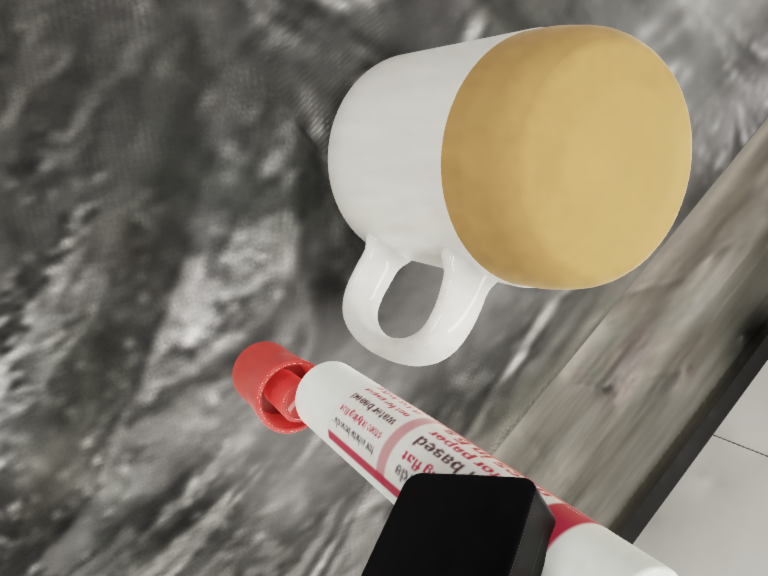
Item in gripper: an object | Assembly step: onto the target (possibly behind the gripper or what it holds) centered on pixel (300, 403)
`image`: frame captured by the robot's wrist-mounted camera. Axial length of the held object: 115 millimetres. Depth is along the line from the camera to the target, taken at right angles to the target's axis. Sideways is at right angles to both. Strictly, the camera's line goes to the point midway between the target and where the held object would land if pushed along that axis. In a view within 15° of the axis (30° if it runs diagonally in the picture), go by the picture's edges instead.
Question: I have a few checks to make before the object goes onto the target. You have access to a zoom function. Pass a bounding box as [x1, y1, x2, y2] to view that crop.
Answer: [240, 330, 410, 500]
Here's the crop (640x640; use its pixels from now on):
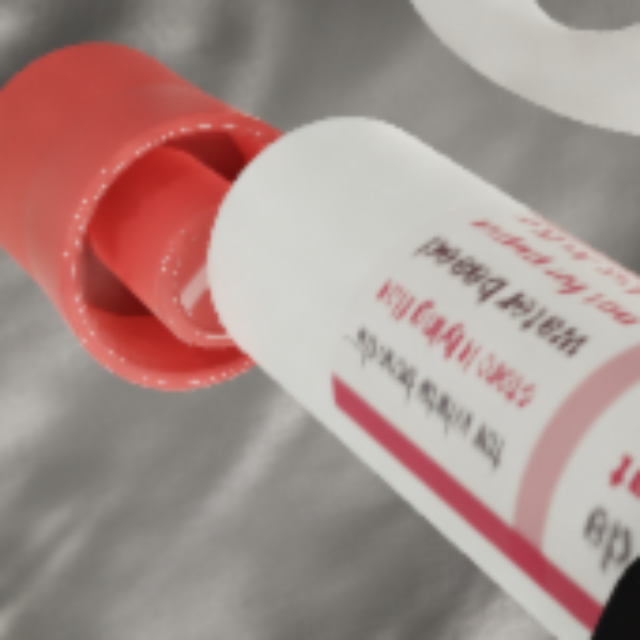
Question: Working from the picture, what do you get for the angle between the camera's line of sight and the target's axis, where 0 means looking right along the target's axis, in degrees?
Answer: 30°
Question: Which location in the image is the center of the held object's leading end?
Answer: (328, 242)
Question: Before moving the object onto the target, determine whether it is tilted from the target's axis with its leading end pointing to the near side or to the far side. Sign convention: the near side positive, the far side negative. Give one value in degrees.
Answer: 0
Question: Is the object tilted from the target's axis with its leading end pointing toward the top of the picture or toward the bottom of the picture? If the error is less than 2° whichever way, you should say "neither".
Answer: neither
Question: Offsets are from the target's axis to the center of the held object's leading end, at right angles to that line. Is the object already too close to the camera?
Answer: No
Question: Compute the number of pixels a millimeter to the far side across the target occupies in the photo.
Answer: 13.8
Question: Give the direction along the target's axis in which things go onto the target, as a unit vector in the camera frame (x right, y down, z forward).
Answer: [-0.49, -0.18, 0.86]
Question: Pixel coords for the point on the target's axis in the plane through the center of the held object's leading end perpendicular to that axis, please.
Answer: (241, 288)
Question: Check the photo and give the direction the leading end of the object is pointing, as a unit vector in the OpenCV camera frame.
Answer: [-0.49, -0.18, 0.85]
